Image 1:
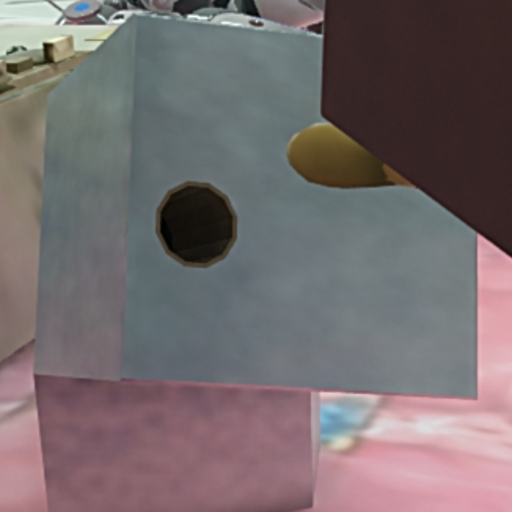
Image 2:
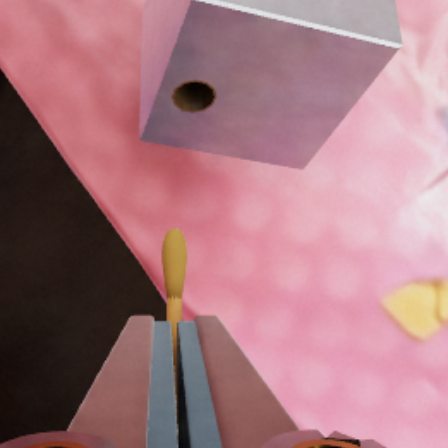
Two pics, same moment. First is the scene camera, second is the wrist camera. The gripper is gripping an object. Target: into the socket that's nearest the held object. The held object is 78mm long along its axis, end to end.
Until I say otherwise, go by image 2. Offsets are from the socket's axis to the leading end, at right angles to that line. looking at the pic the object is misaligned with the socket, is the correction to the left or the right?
to the right

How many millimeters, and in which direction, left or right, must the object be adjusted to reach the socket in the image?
4.1 mm, right

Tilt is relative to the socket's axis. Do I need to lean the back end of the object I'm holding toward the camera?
Yes.

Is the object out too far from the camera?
No

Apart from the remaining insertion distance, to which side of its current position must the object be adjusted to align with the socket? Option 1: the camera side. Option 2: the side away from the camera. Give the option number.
2
